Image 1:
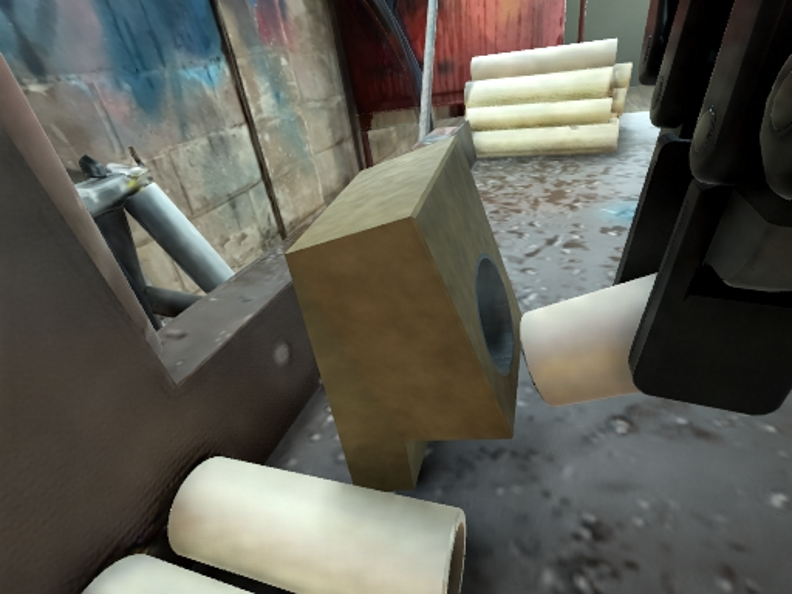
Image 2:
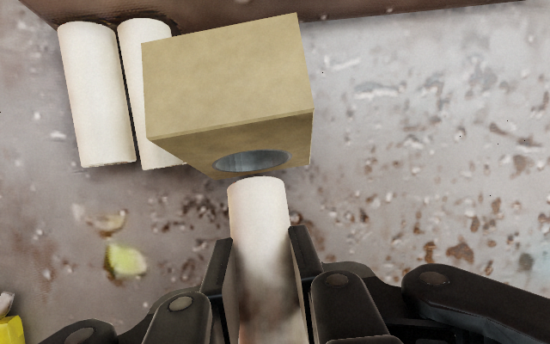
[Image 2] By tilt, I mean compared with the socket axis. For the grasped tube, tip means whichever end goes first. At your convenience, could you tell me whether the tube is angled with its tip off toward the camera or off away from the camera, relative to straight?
Away
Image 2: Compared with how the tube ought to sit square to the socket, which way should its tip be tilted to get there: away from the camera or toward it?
Toward it
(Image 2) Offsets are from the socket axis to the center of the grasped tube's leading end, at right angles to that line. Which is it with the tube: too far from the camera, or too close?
Too far from the camera, 13.6 mm.
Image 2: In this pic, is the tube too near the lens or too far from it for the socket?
Too far
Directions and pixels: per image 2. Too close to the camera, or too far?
Too far.
